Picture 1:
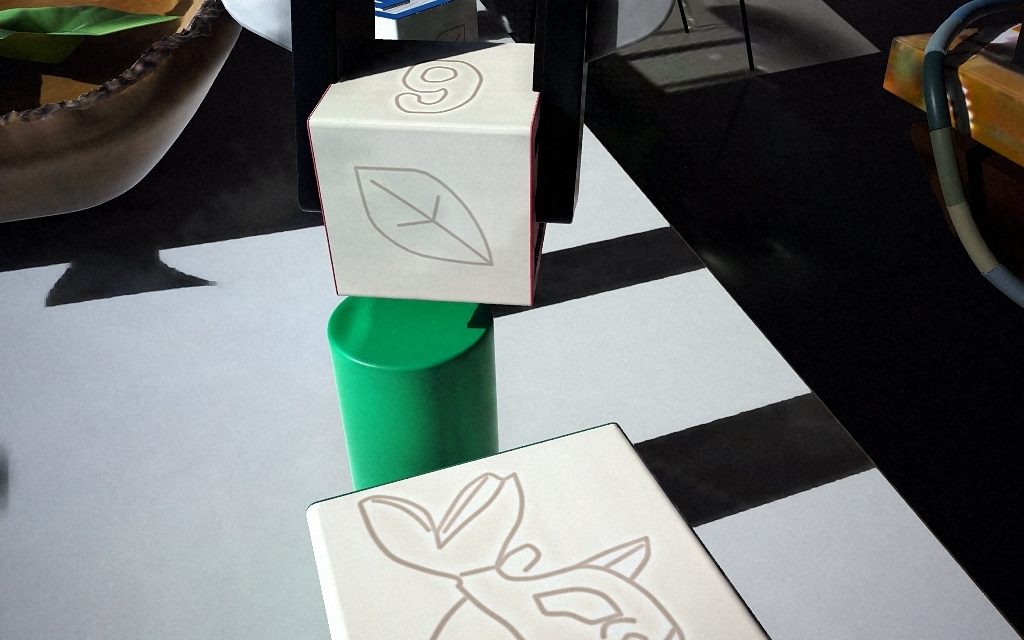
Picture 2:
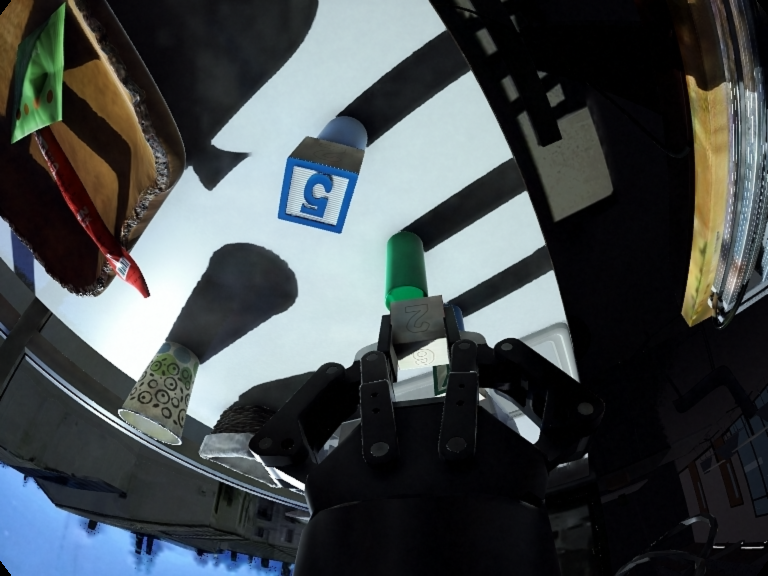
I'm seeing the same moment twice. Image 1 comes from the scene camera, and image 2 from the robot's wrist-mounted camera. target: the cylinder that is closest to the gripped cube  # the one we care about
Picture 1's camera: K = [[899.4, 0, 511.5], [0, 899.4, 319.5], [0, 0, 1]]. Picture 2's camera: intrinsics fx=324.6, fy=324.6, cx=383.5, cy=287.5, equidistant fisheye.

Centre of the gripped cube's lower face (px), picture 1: (450, 249)
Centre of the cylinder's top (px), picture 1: (410, 316)
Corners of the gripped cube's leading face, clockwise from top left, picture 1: (379, 198), (549, 207), (534, 309), (336, 298)
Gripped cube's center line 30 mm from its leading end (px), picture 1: (438, 78)
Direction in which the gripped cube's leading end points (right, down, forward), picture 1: [0.01, 0.78, 0.63]
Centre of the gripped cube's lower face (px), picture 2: (418, 312)
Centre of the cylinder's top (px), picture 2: (406, 302)
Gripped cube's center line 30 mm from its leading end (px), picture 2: (422, 355)
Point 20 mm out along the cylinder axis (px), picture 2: (407, 325)
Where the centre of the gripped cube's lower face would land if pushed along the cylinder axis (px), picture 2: (417, 298)
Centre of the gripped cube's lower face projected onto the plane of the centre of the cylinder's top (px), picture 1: (454, 312)
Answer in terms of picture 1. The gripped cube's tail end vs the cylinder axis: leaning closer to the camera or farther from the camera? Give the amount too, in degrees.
Closer, 5°
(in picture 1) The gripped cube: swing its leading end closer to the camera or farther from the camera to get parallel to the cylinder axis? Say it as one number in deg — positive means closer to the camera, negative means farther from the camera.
5
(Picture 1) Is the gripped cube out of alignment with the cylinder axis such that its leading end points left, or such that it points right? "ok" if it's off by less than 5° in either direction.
ok
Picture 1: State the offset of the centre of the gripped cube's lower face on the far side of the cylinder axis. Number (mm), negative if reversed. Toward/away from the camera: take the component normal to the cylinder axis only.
0
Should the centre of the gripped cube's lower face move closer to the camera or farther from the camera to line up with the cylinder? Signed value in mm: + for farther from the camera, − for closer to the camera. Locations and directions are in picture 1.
0
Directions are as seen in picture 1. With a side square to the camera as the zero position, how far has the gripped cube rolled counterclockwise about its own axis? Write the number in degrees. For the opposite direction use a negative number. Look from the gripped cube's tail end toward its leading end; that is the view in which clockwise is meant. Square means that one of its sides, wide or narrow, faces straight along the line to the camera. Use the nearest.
-12
